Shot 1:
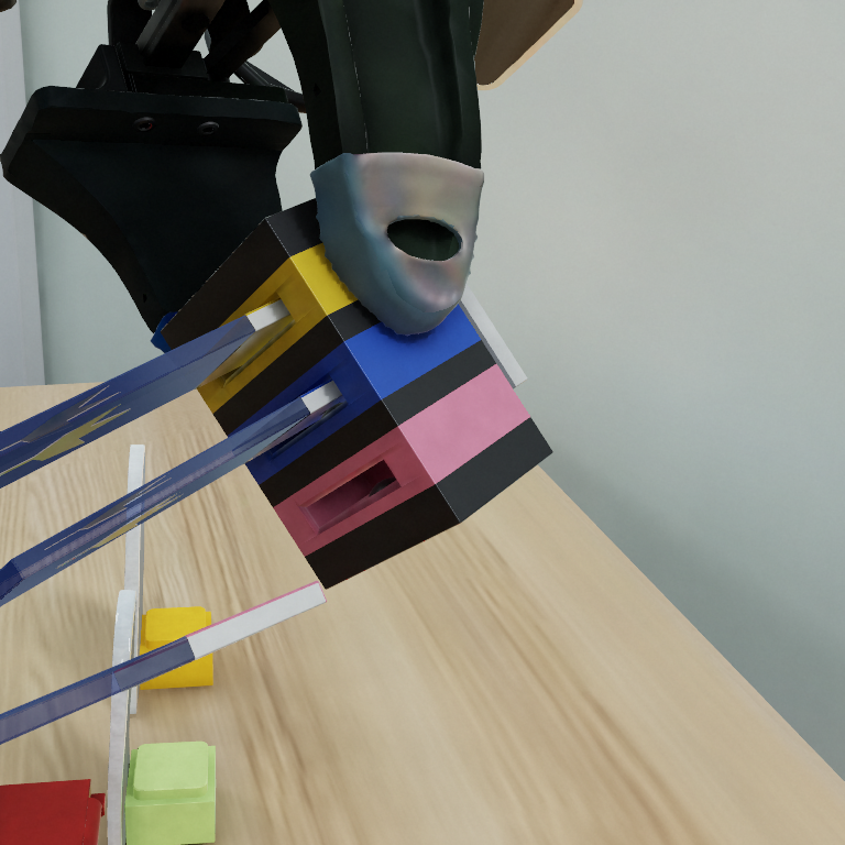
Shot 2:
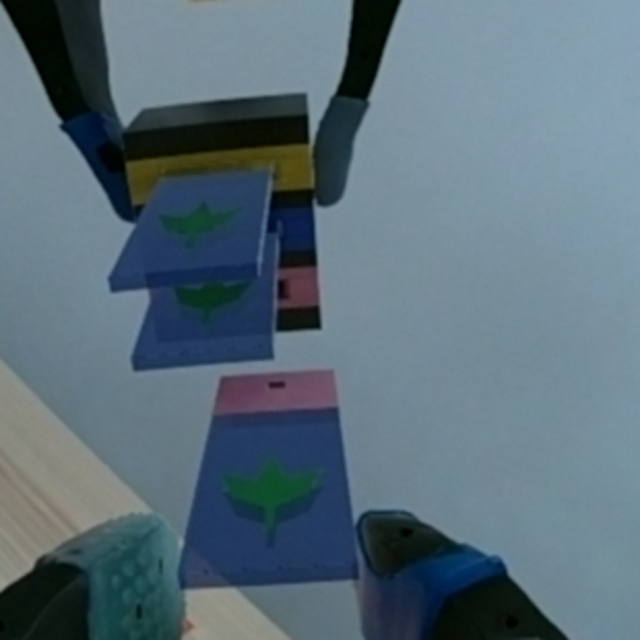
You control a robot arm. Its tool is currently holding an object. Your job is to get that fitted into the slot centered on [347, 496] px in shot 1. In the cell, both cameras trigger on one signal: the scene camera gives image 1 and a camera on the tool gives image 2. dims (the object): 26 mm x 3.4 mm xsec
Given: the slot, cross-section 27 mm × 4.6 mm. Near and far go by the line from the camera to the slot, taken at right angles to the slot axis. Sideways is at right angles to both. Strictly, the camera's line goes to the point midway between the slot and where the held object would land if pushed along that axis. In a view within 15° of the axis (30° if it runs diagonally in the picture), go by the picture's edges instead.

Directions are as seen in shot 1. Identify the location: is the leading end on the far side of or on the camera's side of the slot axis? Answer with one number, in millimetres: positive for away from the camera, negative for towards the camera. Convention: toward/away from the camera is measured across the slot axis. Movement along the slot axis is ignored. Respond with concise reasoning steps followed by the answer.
Shot 1: leading end at (280, 610), slot at (347, 496)
Shot 2: leading end at (277, 378), slot at (234, 292)
Let g be the gap along the axis, d the offset away from shot 1's camera, and s the offset downward in shot 1
s ≈ 8.9 mm
In shot 1 it looks 17.8 mm out along the axis: 0.82 g + 0.58 d - 0.02 s = 17.8
In shot 2 it looks 13.0 mm across the axis (right is positive): -0.95 d + 0.31 s = 13.0
Solving: g = 29.5 mm, d = -10.8 mm
Answer: -10.8

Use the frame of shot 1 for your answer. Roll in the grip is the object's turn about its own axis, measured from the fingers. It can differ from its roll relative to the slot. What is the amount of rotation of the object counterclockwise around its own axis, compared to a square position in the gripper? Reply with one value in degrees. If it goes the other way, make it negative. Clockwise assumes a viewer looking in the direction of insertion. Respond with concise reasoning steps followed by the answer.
Across its leading end, its midline runs from (275, 599) to (284, 620)
Square in the fingers, that would run from (275, 599) to (284, 621)
So it's rolled about 0°
Answer: 0

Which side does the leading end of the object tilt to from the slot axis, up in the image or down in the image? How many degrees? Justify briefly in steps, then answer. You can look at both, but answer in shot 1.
Leading end at (280, 610)
30 mm back along its center line: (98, 688)
If it were straight, that would be at (117, 728)
The difference has a component of 43.4 px up in the image
At about 7.55 px/mm, that's 43.4 / 7.55 = 5.7 mm
Its back end leans asin(5.7 / 30) = 11° that way, so its leading end points down in the image
Answer: down, 11 degrees

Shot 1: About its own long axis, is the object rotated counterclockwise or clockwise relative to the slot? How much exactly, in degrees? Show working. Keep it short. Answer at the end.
Across its leading end, its midline runs from (275, 599) to (284, 620)
Matched to the slot, that would run from (275, 599) to (284, 620)
So it's rolled about 0°
Answer: 0 degrees

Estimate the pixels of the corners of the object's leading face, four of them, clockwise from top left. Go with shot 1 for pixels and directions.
(237, 618), (319, 579), (328, 601), (245, 638)

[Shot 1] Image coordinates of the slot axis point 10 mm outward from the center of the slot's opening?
(307, 523)

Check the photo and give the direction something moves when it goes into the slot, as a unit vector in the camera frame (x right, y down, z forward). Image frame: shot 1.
[0.64, -0.41, 0.65]

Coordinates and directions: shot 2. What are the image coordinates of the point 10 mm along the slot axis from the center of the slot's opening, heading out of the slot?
(231, 310)

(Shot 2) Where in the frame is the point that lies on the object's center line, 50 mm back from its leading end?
(272, 486)

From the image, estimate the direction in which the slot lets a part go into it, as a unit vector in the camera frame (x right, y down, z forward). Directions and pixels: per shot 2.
[-0.06, -0.65, 0.76]

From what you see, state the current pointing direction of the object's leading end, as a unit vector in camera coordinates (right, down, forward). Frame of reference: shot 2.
[-0.07, -0.49, 0.87]

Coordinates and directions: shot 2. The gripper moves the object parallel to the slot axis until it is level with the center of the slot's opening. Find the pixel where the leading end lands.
(280, 317)

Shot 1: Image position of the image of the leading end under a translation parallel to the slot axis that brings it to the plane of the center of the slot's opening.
(408, 517)
